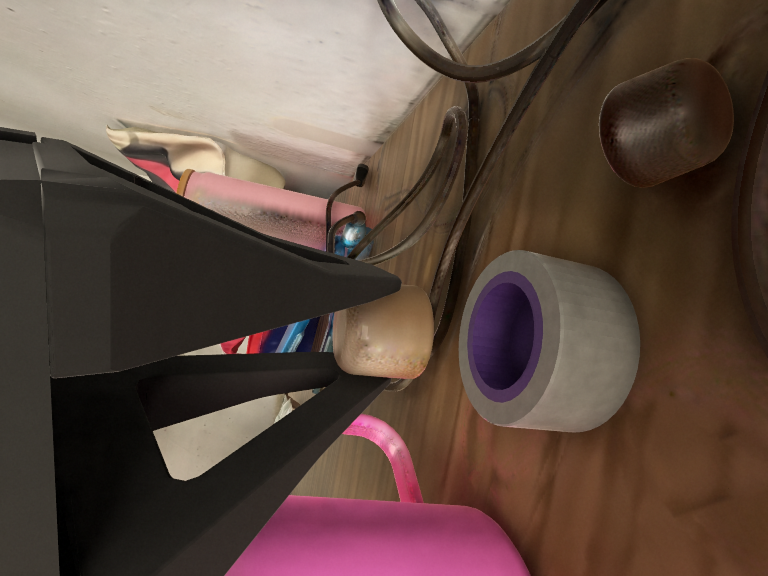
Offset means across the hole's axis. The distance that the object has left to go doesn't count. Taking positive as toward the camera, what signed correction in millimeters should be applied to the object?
+4.0 mm

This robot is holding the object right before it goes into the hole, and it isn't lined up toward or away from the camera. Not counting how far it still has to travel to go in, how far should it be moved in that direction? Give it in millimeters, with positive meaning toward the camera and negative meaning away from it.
+4.0 mm

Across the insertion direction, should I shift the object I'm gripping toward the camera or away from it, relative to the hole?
I should shift it toward the camera.

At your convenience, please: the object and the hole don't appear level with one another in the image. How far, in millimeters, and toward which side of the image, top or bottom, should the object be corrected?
Toward the top, 2.8 mm

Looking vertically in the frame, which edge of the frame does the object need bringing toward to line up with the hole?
The top edge

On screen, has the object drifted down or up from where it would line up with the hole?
Down

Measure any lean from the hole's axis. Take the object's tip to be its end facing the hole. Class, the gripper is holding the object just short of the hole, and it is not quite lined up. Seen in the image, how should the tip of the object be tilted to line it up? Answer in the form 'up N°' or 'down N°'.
down 4°

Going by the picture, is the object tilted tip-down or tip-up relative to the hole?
tip-up
